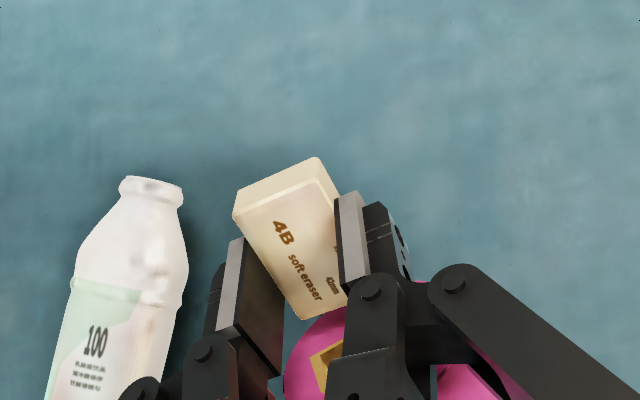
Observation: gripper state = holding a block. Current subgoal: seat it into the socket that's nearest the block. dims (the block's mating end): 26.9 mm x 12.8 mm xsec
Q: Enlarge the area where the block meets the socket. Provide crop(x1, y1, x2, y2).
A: crop(150, 100, 450, 400)
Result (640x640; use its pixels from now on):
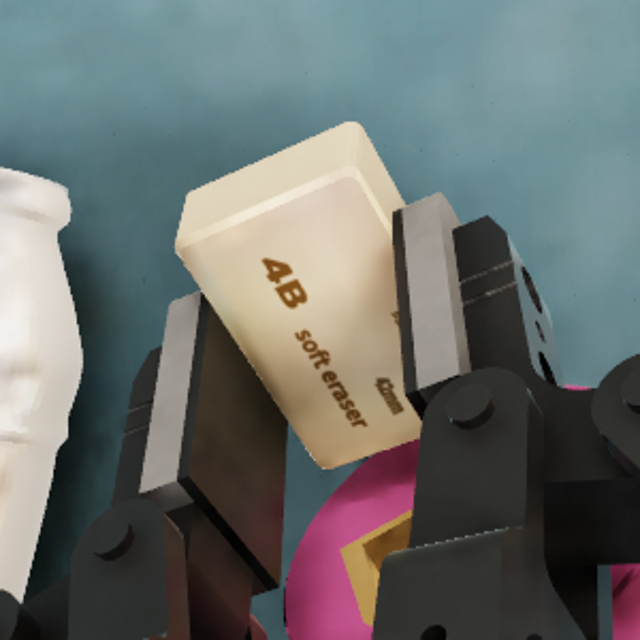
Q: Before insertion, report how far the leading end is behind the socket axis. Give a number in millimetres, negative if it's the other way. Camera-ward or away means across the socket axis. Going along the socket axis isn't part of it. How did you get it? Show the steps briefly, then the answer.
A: Leading end at [408, 418], socket at [468, 522]
Gap along the axis ≈ 6.2 mm
Pushed straight in, it lands at [427, 450]
Its miss has a component of 82.7 px away from the viewer
Scale that way ≈ 4.14 px/mm
Offset = 82.7 / 4.14 = 20.0 mm
=> 20.0
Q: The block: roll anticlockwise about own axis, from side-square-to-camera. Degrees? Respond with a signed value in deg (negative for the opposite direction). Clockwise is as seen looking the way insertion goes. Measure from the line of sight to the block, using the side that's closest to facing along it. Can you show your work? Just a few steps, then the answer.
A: Across its leading end, its midline runs from [326, 449] to [493, 386]
Square to the camera, that would run from [330, 468] to [486, 368]
So it's rolled about 20° clockwise
=> -20
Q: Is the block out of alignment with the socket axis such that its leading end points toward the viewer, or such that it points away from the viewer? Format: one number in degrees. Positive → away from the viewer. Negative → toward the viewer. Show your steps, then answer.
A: Leading end at [408, 418]
30 mm back along its center line: [310, 261]
If it were straight, that would be at [312, 252]
The difference has a component of 6.4 px toward the viewer
At about 2.97 px/mm, that's 6.4 / 2.97 = 2.2 mm
Its tail end leans asin(2.2 / 30) = 4° that way, so its leading end points away from the viewer
=> 4
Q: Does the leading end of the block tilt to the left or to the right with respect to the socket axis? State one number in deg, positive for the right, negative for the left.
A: 2
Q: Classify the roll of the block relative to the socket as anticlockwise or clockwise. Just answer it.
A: Clockwise
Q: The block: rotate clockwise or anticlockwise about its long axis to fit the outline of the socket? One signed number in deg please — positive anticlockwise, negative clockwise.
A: 16
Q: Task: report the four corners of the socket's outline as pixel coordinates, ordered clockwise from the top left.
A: [361, 544], [546, 441], [583, 498], [384, 610]
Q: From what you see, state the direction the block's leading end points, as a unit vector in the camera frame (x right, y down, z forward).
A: [0.45, 0.76, 0.46]
